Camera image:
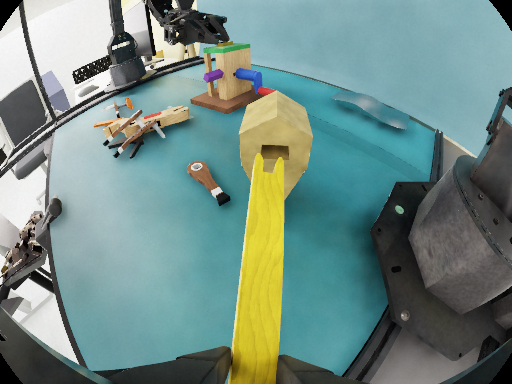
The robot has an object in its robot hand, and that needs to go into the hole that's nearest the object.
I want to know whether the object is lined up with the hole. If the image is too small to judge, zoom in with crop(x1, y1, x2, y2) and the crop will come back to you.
crop(190, 100, 360, 270)
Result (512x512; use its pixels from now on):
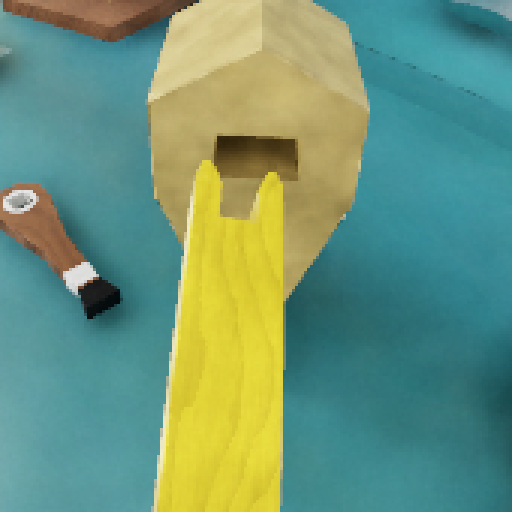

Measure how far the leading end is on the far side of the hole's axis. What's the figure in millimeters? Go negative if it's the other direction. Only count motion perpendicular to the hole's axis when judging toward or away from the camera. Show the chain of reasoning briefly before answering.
Leading end at (237, 176), hole at (256, 157)
Gap along the axis ≈ 17.3 mm
Pushed straight in, it lands at (239, 131)
Its miss has a component of 25.7 px nearer to the camera
Scale that way ≈ 3.42 px/mm
Offset = 25.7 / 3.42 = 7.5 mm
Final answer: -7.5

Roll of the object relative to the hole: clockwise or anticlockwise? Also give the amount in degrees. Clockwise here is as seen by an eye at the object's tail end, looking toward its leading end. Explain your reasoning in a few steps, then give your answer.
Across its leading end, its midline runs from (199, 169) to (274, 182)
Matched to the hole, that would run from (198, 174) to (275, 178)
So it's rolled about 10° clockwise
Final answer: clockwise, 10 degrees

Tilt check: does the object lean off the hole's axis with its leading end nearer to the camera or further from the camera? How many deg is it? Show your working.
Leading end at (237, 176)
50 mm back along its center line: (223, 388)
If it were straight, that would be at (223, 372)
The difference has a component of 16.8 px further from the camera
At about 3.4 px/mm, that's 16.8 / 3.4 = 4.9 mm
Its tail end leans asin(4.9 / 50) = 6° that way, so its leading end points nearer to the camera
Final answer: nearer, 6 degrees

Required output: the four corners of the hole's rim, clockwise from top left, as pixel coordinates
(211, 133), (303, 138), (298, 180), (211, 176)

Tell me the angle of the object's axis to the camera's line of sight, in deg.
44 degrees

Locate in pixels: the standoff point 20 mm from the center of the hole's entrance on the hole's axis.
(254, 211)

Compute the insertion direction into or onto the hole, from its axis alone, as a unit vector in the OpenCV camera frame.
[0.08, -0.73, 0.68]
